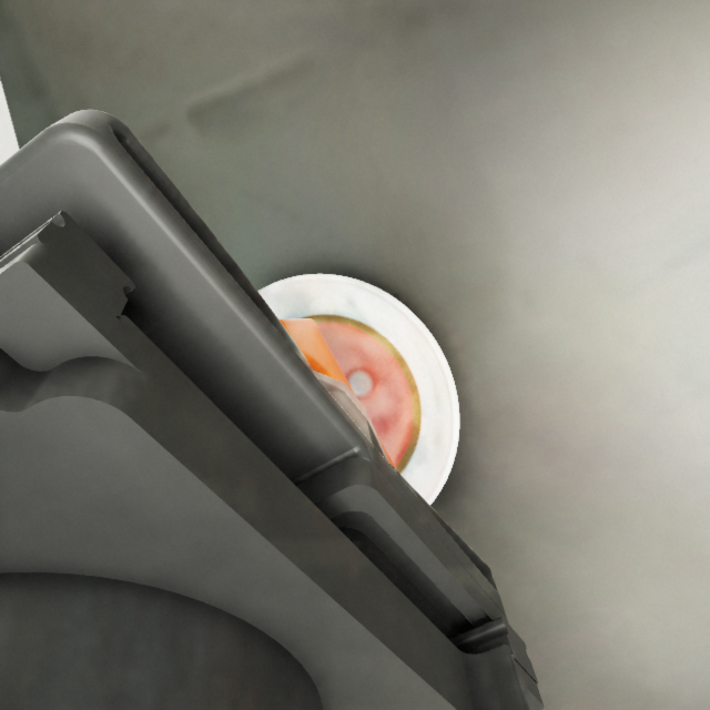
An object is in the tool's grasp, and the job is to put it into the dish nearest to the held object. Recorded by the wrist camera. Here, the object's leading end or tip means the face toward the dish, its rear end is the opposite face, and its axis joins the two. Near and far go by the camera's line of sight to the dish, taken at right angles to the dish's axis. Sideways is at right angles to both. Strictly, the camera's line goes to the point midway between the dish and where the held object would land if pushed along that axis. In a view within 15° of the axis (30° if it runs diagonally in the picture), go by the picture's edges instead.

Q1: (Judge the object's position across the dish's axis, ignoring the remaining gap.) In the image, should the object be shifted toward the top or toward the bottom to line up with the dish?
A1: Toward the top
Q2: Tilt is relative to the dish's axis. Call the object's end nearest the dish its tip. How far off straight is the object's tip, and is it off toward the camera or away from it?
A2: 6°, away from the camera
